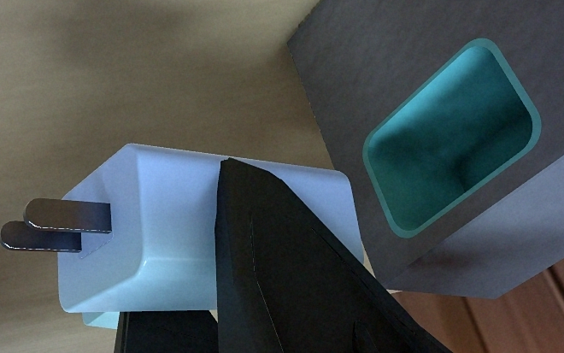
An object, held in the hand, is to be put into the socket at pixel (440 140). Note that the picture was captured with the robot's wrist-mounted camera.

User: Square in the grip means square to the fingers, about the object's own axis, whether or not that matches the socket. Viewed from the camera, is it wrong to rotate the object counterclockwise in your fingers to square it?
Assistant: No

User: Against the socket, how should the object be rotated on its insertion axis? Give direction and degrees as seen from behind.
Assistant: Anticlockwise 15°

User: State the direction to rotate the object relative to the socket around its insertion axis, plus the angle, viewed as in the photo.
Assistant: counterclockwise, 15°

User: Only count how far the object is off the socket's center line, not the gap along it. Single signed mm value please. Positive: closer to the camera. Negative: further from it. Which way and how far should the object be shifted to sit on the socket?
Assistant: 6.7

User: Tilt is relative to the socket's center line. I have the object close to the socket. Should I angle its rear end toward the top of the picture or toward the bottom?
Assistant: Top

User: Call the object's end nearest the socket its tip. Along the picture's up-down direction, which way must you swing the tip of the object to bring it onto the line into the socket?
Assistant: Downward

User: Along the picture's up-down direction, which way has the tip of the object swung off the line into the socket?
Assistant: Upward

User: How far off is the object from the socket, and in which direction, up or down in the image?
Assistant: 28.7 mm down

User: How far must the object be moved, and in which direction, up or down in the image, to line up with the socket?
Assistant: 28.7 mm up
